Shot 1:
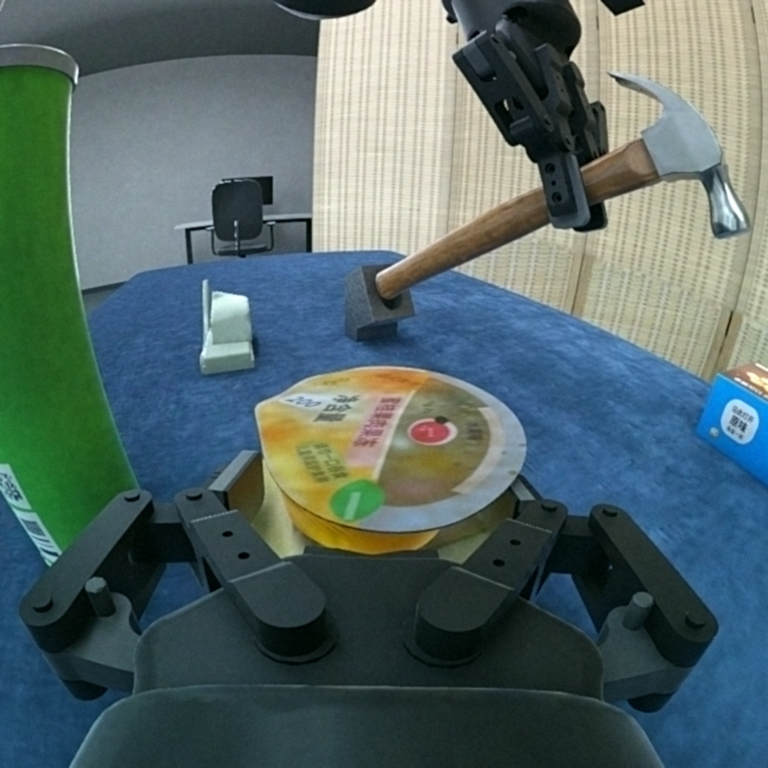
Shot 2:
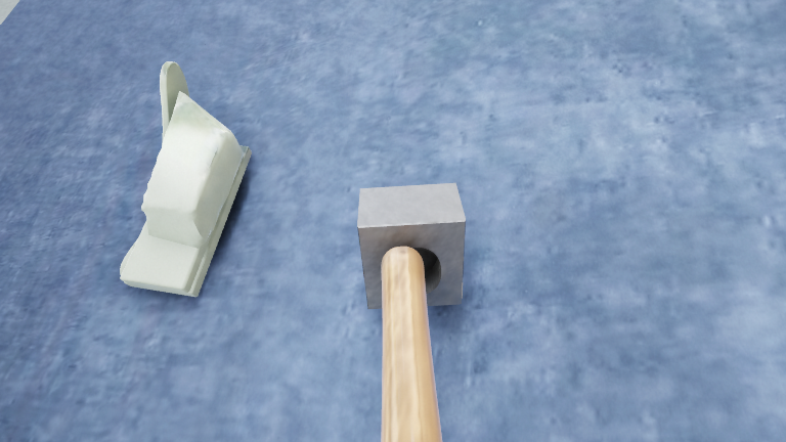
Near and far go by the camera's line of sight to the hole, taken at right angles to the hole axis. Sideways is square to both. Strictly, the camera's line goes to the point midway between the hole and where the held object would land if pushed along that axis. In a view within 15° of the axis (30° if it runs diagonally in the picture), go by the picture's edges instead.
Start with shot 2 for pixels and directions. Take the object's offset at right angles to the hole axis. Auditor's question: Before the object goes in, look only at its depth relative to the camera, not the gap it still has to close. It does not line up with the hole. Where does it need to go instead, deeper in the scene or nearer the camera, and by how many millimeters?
Deeper in the scene, 7 mm

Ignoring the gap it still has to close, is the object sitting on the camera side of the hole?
Yes

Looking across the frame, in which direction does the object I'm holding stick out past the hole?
To the left.

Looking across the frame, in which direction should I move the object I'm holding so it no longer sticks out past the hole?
To the right.
